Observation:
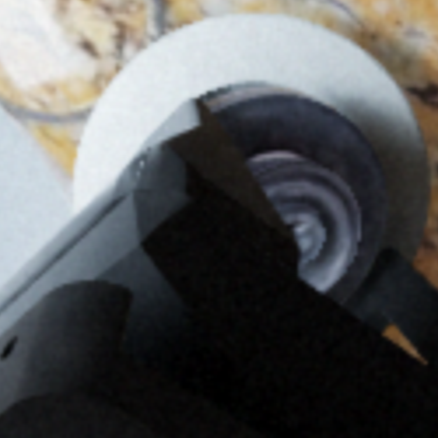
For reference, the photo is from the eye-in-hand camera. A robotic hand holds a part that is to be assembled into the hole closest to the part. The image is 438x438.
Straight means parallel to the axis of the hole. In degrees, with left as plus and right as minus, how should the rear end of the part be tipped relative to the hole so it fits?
+13°
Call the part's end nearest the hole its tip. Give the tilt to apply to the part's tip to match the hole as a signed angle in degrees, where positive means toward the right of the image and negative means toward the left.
+13°
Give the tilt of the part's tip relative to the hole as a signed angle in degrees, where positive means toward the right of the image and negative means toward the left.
-13°
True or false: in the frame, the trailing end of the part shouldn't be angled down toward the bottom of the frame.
True
